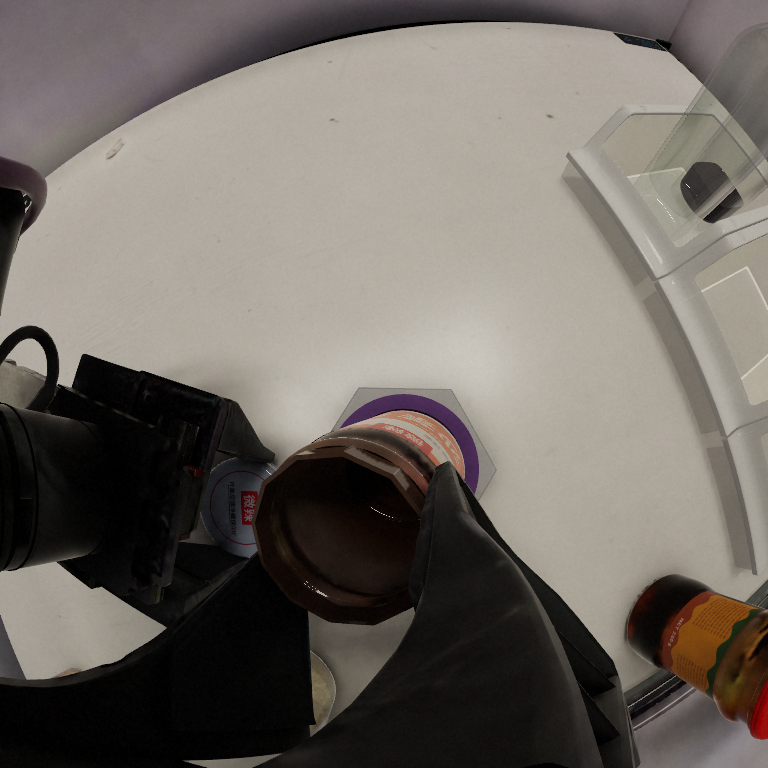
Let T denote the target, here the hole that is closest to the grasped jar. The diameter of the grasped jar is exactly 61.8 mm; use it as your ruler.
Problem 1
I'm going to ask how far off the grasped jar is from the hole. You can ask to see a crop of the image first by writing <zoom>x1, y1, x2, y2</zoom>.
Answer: <zoom>300, 370, 510, 580</zoom>
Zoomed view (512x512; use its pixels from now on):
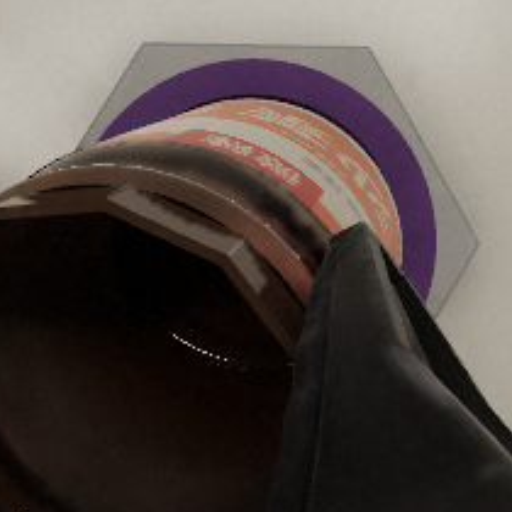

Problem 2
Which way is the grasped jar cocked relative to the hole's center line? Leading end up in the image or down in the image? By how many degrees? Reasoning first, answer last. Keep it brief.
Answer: Leading end at x=255, y=242
50 mm back along its center line: x=192, y=313
If it were straight, that would be at x=259, y=249
The difference has a component of 64.9 px down in the image
At about 6.23 px/mm, that's 64.9 / 6.23 = 10.4 mm
Its tail end leans asin(10.4 / 50) = 12° that way, so its leading end points up in the image
=> Up, 12°

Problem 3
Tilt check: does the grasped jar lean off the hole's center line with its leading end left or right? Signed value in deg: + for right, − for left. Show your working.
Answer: Leading end at x=255, y=242
50 mm back along its center line: x=192, y=313
If it were straight, that would be at x=259, y=249
The difference has a component of 66.9 px left
At about 6.32 px/mm, that's 66.9 / 6.32 = 10.6 mm
Its tail end leans asin(10.6 / 50) = 12° that way, so its leading end points right
=> 12

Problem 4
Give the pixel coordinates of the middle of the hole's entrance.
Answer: x=251, y=242

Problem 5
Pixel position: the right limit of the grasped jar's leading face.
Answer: x=395, y=247

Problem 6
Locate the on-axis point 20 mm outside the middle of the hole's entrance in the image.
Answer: x=252, y=245

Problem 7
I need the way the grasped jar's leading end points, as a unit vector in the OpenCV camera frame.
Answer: [0.25, -0.01, 0.97]

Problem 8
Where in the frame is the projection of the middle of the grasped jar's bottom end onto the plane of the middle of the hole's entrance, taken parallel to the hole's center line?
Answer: x=255, y=242
